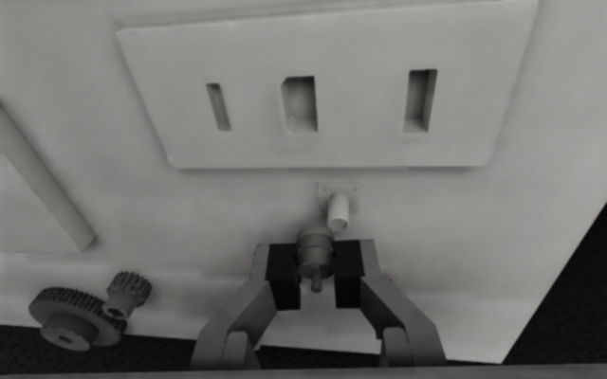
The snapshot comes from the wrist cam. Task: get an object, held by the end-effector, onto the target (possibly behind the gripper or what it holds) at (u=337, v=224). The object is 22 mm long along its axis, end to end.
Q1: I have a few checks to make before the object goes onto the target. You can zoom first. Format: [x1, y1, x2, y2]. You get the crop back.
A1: [260, 190, 390, 320]
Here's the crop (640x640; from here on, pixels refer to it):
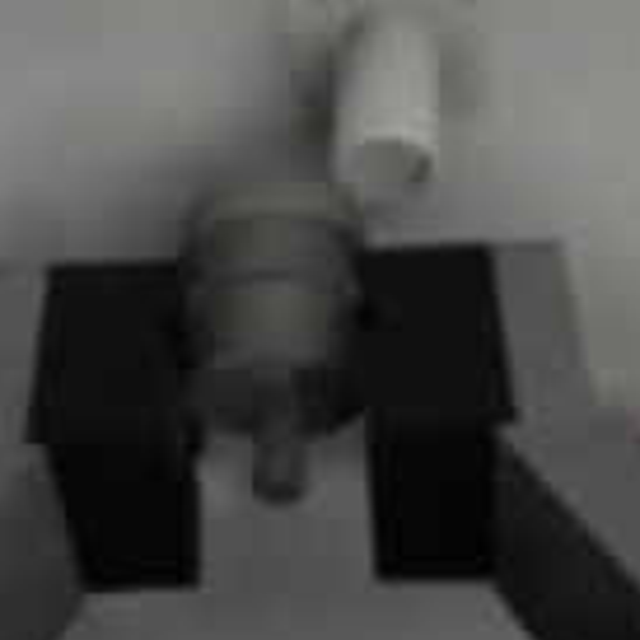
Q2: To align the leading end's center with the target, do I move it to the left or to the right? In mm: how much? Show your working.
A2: Leading end at [273, 224], target at [384, 169]
Gap along the axis ≈ 3.8 mm
Pushed straight on, it lands at [277, 188]
Its miss has a component of 104.2 px to the left
Scale that way ≈ 12.73 px/mm
Offset = 104.2 / 12.73 = 8.2 mm
=> Right, 8.2 mm
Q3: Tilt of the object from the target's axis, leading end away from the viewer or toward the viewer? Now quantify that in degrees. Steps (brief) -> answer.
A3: Leading end at [273, 224]
20 mm back along its center line: [279, 465]
If it were straight, that would be at [246, 441]
The difference has a component of 24.8 px away from the viewer
At about 8.59 px/mm, that's 24.8 / 8.59 = 2.9 mm
Its tail end leans asin(2.9 / 20) = 8° that way, so its leading end points toward the viewer
=> Toward, 8 degrees
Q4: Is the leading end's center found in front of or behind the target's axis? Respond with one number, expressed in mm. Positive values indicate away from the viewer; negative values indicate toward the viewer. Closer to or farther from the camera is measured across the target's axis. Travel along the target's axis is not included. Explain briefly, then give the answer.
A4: Leading end at [273, 224], target at [384, 169]
Gap along the axis ≈ 3.8 mm
Pushed straight on, it lands at [277, 188]
Its miss has a component of 29.7 px away from the viewer
Scale that way ≈ 8.91 px/mm
Offset = 29.7 / 8.91 = 3.3 mm
=> 3.3
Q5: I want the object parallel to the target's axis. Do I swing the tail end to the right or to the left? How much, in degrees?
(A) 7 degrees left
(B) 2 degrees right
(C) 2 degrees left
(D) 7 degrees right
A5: A
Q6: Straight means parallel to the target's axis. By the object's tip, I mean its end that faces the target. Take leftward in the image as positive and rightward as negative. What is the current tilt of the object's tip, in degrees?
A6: 7°
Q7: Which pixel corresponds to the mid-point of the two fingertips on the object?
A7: [275, 294]
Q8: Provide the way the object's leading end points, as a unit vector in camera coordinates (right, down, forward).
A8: [0.01, -0.74, 0.67]
